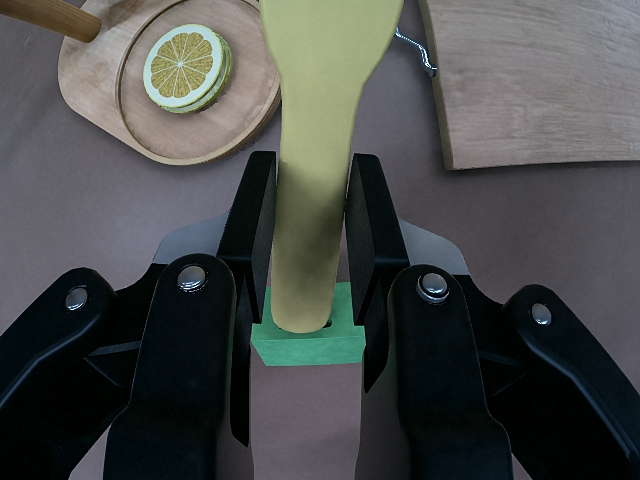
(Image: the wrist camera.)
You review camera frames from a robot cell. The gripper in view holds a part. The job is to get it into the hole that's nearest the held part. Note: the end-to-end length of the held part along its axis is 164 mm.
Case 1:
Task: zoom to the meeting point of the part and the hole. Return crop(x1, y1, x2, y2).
crop(170, 180, 400, 410)
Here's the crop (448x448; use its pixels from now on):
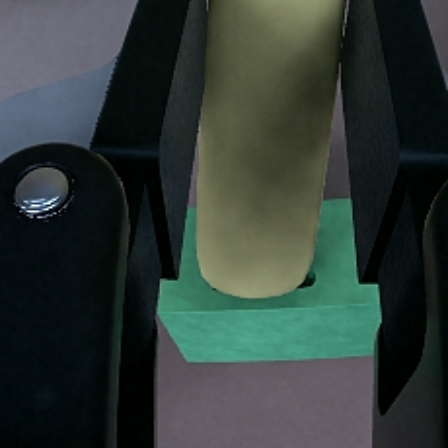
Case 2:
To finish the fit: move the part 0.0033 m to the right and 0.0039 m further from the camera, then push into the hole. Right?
No. Swing the part's back end 10 deg to the left and 4 deg further from the camera, pivoting on its leading end. Then make that move, and guide it straight in.
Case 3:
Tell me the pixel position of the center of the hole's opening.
x=262, y=281
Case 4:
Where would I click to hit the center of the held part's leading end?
x=251, y=293
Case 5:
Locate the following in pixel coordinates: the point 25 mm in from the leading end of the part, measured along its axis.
x=256, y=235
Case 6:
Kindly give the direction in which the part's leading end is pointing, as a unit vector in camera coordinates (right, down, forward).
[-0.10, 0.70, 0.71]
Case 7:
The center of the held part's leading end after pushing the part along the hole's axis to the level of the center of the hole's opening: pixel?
x=253, y=298
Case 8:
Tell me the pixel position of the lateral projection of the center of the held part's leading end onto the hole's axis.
x=261, y=276
